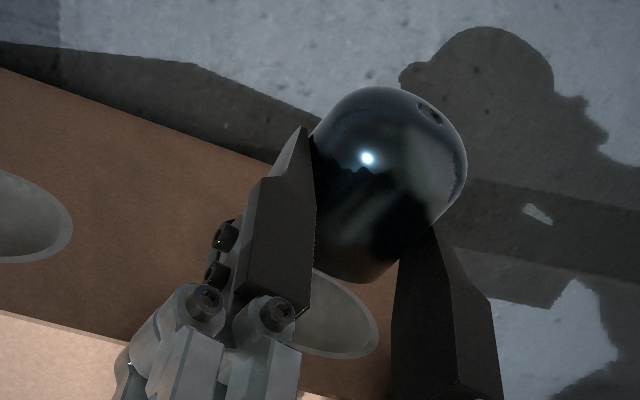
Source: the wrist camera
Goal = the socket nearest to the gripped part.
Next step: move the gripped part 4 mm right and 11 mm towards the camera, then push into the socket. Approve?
Not yet. Swing the gripped part's tail end 11 degrees left and 7 degrees away from the camera, pivoting on its leading end. Then make that move, and push it straight in.
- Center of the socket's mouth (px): (302, 304)
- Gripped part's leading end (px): (325, 231)
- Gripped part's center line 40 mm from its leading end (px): (425, 119)
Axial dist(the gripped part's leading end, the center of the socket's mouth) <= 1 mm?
No
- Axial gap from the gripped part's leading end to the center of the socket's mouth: 15 mm
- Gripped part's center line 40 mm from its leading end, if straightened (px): (399, 94)
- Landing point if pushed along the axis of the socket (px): (300, 276)
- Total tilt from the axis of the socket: 13 degrees
